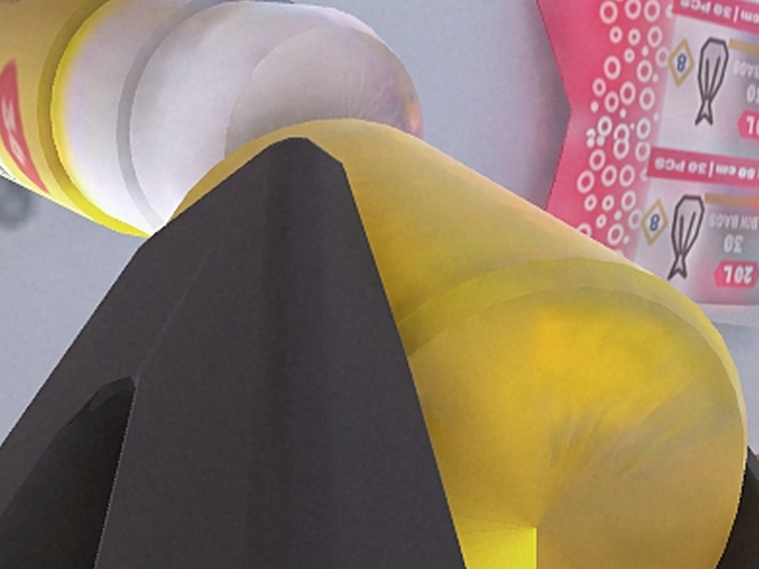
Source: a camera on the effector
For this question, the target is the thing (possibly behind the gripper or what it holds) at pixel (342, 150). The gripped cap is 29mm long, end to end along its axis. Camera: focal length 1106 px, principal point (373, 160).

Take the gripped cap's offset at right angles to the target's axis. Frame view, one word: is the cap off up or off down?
down

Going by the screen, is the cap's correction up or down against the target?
The correction is up on the screen.

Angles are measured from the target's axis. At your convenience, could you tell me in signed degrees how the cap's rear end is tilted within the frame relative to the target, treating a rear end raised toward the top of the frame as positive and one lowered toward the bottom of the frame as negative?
-10°

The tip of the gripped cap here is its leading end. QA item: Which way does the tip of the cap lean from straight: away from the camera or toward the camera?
The tip leans 11° away from the camera.
